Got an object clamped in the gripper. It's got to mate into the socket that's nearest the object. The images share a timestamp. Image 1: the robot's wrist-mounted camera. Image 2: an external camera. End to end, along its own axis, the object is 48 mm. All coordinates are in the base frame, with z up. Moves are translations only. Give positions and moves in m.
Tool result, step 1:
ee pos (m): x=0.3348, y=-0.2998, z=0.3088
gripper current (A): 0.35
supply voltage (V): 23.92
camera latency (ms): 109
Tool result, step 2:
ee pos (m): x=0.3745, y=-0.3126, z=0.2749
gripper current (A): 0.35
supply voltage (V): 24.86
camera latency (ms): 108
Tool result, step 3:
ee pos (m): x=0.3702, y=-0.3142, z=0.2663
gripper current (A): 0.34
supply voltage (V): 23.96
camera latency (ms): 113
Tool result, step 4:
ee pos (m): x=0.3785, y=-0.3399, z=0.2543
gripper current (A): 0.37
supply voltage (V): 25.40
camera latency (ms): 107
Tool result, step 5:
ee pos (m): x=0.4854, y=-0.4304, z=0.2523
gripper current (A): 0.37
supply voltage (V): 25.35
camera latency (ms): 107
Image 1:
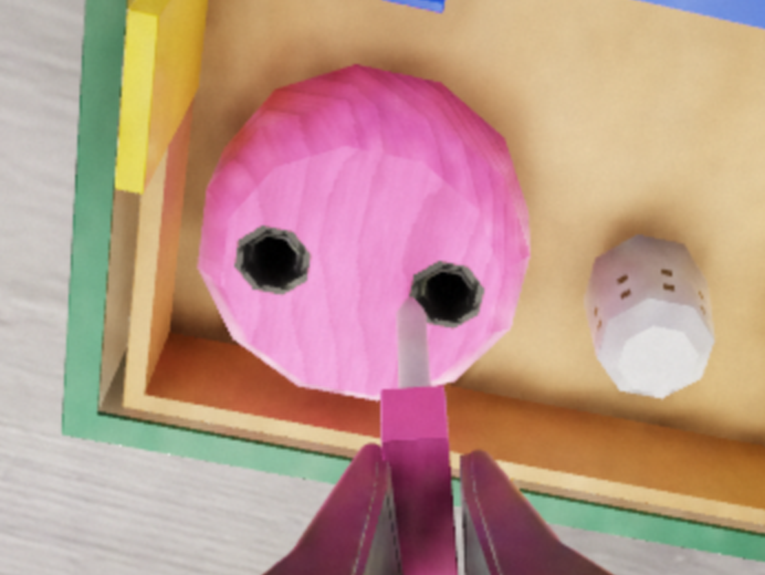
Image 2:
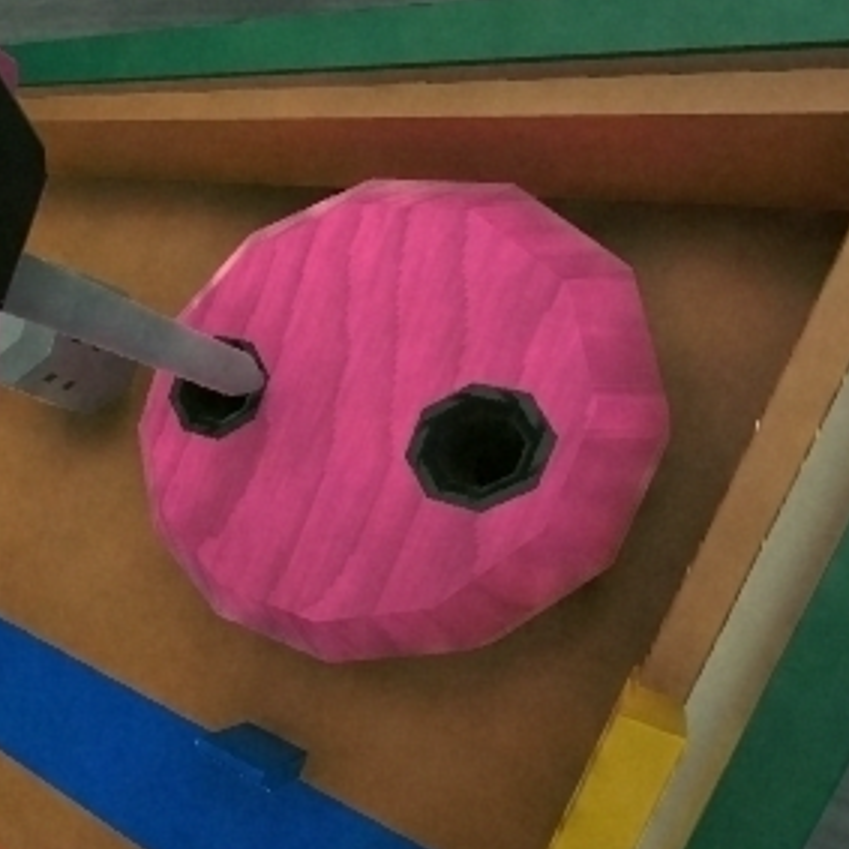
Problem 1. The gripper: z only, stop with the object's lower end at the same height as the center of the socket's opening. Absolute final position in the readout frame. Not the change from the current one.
x=0.4854, y=-0.4304, z=0.2506
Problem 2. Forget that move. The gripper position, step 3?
x=0.3702, y=-0.3142, z=0.2663
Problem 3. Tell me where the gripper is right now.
x=0.4854, y=-0.4304, z=0.2523
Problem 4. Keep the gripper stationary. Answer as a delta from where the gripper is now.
x=0.0000, y=0.0000, z=0.0000
